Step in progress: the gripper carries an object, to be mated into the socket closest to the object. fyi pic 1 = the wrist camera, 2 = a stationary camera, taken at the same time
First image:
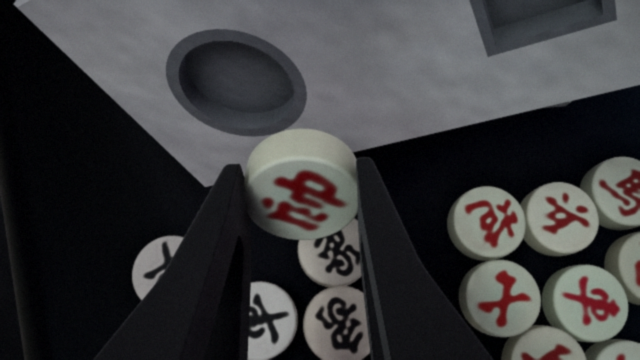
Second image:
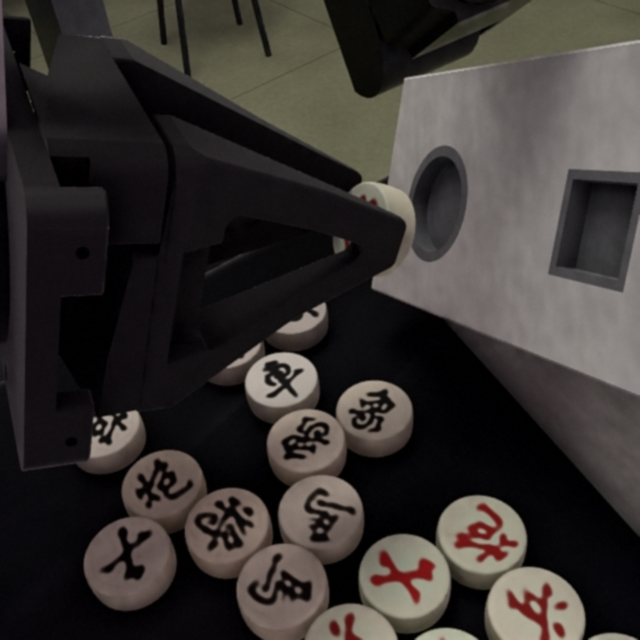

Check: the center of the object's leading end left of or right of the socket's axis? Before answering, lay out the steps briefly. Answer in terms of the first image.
Leading end at [302, 171], socket at [236, 88]
Gap along the axis ≈ 25.3 mm
Pushed straight in, it lands at [316, 96]
Its miss has a component of 79.6 px right
Scale that way ≈ 3.79 px/mm
Offset = 79.6 / 3.79 = 21.0 mm
Answer: Right

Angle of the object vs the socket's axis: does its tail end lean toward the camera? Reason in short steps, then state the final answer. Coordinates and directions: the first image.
Leading end at [302, 171]
10 mm back along its center line: [302, 201]
If it were straight, that would be at [296, 206]
The difference has a component of 5.0 px toward the camera
At about 2.55 px/mm, that's 5.0 / 2.55 = 2.0 mm
Its tail end leans asin(2.0 / 10) = 12° that way, so its leading end points away from the camera
Answer: Yes

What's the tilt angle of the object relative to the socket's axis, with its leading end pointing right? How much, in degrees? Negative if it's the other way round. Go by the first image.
-5

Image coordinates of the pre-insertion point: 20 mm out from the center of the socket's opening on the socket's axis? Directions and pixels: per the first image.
[218, 144]

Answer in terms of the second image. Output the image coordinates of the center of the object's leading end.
[386, 233]

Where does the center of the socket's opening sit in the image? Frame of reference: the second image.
[435, 204]

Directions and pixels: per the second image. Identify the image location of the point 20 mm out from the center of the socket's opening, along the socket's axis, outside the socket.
[380, 196]

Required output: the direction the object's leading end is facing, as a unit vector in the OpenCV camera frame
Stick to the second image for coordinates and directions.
[0.82, 0.12, 0.57]

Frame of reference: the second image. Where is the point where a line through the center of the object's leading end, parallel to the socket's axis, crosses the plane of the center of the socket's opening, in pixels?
[459, 242]

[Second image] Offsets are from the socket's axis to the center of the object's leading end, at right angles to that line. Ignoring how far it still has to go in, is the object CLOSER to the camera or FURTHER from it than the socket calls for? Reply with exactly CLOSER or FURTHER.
CLOSER
